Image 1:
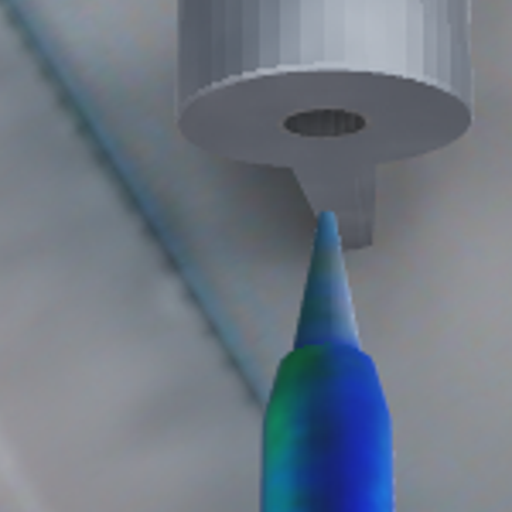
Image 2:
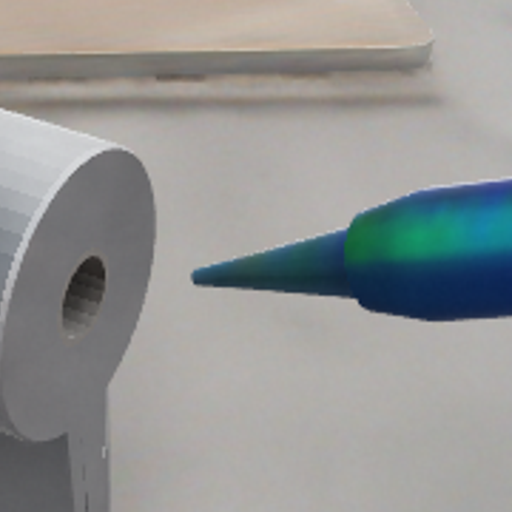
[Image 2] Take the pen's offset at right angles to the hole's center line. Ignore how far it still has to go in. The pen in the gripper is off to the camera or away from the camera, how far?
To the camera, 4.0 mm.
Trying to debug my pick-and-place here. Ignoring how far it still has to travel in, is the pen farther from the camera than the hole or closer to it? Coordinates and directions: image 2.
Closer
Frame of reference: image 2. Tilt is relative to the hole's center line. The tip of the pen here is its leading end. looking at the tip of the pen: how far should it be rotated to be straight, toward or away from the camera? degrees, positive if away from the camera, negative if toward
-16.1°
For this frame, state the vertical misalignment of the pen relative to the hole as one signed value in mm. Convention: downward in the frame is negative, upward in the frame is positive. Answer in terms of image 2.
+5.2 mm
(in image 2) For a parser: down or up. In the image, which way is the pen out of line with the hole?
up
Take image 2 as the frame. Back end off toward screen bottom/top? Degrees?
Toward screen top, 18.6°
